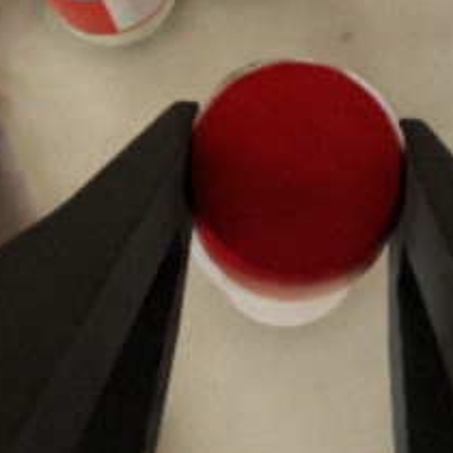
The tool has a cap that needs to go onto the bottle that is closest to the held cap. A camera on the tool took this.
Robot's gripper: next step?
Move the cap 3.1 mm to the left and 12.7 mm toward the top of the picture. Then guide it straight on.

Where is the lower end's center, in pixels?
(294, 189)

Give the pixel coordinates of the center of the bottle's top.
(273, 128)

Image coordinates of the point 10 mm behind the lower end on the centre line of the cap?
(295, 172)

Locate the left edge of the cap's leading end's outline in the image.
(188, 188)

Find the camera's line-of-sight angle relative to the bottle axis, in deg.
14°

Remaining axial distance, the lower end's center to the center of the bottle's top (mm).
Can't tell exactly when looking along the axis: probably 13 to 28 mm. A look from the side would settle it.

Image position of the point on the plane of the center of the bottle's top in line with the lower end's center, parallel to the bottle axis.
(294, 218)
